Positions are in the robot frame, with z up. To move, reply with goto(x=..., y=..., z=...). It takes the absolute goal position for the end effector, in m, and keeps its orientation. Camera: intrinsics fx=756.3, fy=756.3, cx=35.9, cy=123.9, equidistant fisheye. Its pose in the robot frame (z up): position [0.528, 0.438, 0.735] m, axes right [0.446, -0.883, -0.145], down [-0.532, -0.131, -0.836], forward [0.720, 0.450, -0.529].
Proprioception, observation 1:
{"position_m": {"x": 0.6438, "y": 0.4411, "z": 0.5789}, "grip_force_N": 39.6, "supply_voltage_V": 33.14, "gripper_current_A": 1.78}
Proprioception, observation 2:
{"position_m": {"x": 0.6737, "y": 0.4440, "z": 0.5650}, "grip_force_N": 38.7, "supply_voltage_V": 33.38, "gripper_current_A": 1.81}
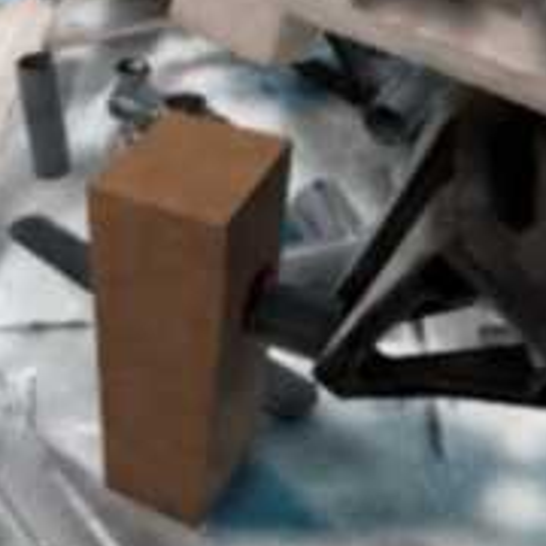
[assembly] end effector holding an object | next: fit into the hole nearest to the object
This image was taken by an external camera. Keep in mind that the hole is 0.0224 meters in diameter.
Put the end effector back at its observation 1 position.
goto(x=0.6438, y=0.4411, z=0.5789)
